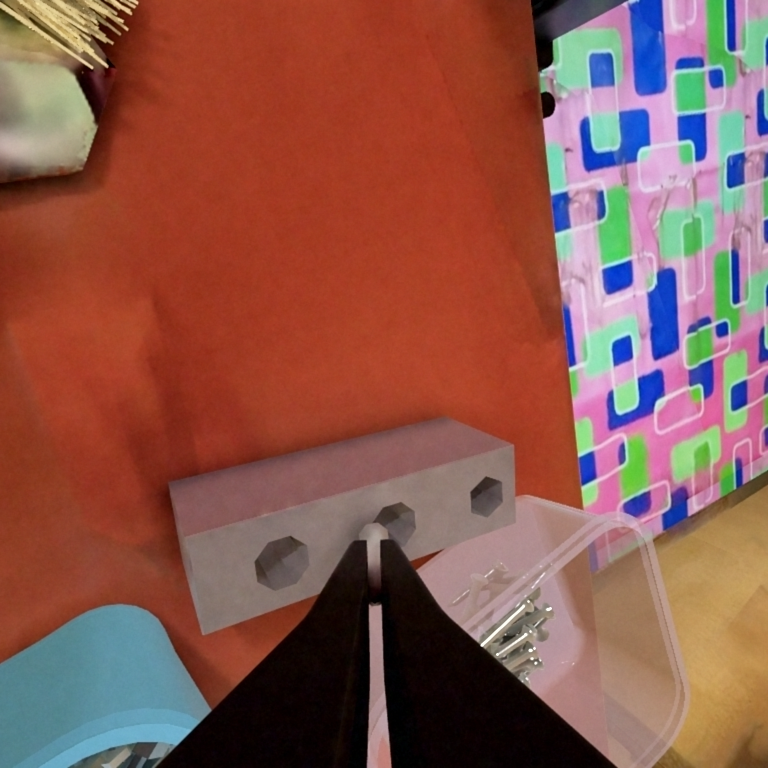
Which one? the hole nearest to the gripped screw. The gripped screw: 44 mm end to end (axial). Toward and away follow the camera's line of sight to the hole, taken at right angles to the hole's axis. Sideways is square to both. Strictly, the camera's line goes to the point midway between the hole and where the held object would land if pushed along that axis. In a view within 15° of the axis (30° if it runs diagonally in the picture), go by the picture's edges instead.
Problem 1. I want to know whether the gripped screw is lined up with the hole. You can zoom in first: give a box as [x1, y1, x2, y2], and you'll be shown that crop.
[280, 410, 480, 610]
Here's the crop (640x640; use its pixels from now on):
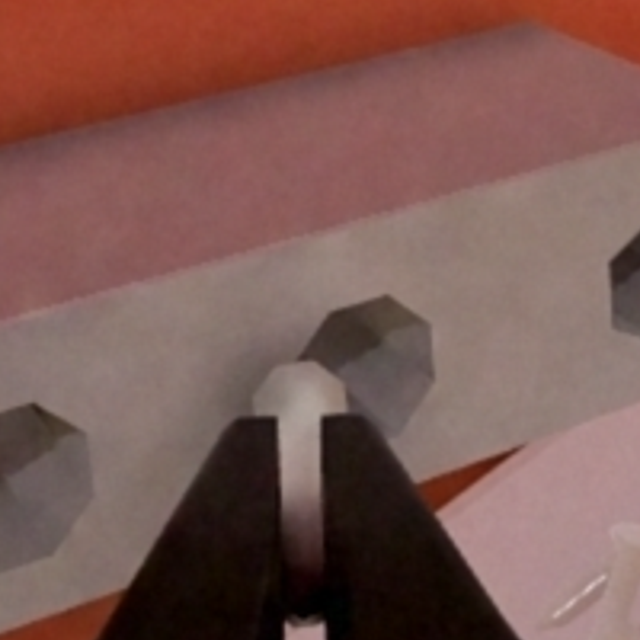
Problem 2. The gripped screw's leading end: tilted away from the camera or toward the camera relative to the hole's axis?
Away
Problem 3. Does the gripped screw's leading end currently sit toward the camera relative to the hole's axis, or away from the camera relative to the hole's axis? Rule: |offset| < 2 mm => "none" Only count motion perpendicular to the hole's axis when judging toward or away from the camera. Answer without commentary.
Toward
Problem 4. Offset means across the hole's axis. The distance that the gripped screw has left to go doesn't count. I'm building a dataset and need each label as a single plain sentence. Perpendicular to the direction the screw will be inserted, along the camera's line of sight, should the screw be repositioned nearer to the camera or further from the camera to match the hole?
It should be repositioned further from the camera.
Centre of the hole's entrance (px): (364, 375)
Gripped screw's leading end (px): (301, 405)
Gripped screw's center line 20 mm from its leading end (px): (301, 481)
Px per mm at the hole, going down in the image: 12.0
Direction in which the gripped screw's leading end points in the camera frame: [-0.02, 0.02, 1.00]
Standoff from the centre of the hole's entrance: 3 mm
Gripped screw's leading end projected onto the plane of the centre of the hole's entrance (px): (286, 392)
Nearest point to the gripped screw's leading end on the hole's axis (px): (379, 388)
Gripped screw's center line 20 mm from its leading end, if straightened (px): (423, 524)
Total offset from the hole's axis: 7 mm
